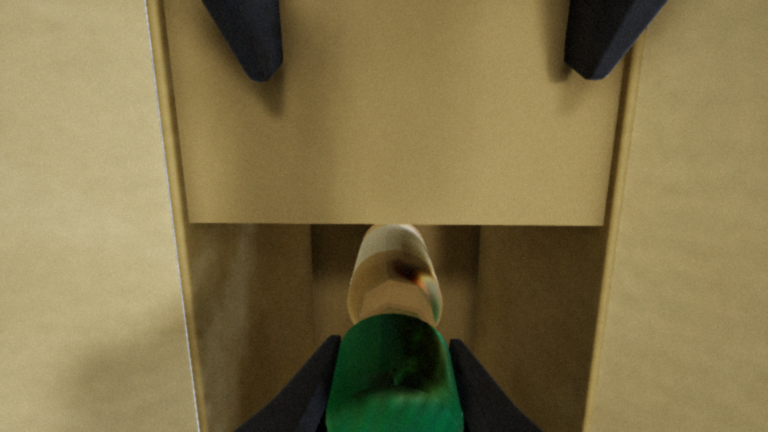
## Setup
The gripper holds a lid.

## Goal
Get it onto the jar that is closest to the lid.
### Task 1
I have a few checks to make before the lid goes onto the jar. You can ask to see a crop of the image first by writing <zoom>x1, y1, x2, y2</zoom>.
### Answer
<zoom>260, 182, 510, 432</zoom>
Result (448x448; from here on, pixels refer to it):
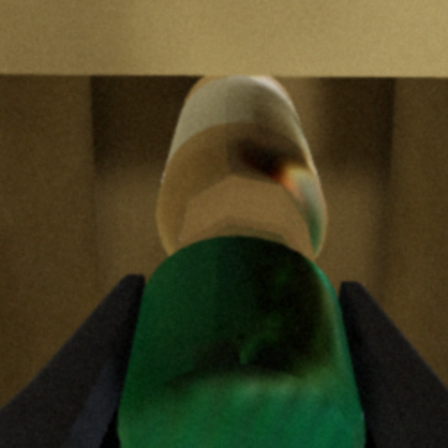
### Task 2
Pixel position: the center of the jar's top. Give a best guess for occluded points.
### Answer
(242, 285)
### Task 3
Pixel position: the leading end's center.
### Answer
(240, 318)
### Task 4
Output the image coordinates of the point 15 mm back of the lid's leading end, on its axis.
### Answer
(238, 397)
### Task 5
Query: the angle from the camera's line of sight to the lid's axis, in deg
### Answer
42 deg
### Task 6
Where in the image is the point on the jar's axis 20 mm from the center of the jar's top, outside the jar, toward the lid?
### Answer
(241, 359)
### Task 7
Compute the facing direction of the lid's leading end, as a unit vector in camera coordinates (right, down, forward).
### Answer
[0.04, -0.35, 0.94]
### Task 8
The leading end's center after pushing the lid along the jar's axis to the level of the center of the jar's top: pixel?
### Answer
(240, 277)
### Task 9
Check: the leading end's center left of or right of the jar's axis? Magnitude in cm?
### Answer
Left, 0.03 cm
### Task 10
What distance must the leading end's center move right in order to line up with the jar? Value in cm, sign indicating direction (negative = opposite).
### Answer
0.03
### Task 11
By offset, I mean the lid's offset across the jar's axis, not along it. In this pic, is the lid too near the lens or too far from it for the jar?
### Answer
Too near
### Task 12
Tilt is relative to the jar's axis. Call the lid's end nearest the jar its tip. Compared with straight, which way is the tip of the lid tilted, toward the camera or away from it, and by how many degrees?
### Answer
Toward the camera, 8°
